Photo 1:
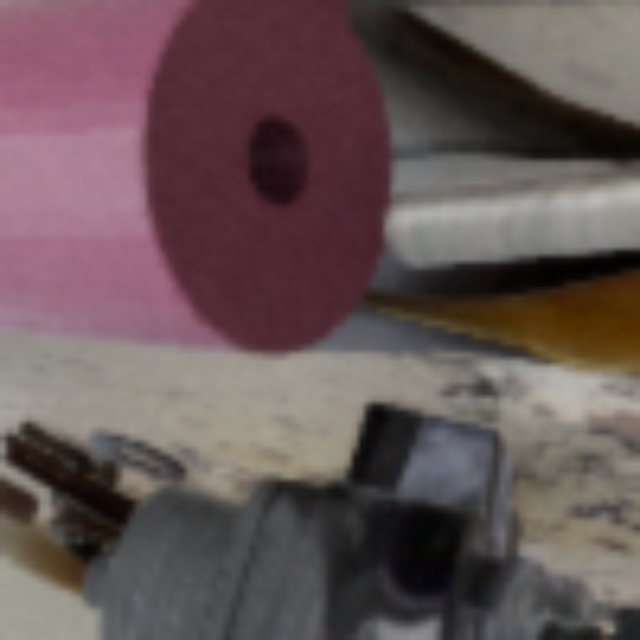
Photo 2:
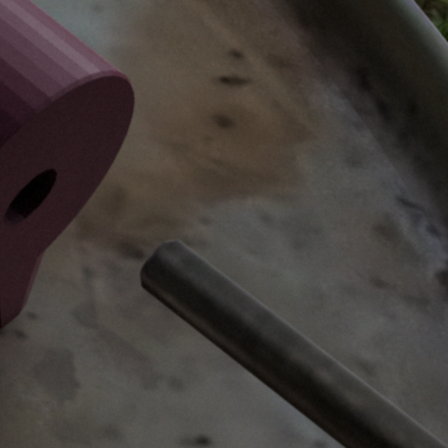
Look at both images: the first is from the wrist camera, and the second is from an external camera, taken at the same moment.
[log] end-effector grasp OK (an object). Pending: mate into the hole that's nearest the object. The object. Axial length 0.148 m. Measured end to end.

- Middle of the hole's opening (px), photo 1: (278,161)
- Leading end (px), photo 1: (402,228)
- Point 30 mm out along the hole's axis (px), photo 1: (503,154)
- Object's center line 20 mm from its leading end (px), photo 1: (567,214)
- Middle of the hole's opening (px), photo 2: (30,197)
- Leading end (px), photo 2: (152,257)
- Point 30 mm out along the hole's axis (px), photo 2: (201,346)
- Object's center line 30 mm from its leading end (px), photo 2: (349,420)
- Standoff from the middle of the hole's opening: 19.5 mm
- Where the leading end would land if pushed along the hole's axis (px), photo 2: (40,161)
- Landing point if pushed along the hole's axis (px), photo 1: (260,228)

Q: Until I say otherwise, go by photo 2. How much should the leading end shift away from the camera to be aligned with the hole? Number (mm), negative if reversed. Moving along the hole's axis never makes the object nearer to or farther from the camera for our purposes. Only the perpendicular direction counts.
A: 6.3

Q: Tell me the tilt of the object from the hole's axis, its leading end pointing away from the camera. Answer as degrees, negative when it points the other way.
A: -3

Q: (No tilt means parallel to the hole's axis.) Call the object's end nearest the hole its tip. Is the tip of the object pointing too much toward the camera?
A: Yes

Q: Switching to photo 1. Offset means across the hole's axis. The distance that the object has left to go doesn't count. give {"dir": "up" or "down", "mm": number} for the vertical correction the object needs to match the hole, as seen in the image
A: {"dir": "up", "mm": 7.0}

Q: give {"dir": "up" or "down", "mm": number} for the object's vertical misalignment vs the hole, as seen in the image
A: {"dir": "down", "mm": 7.0}
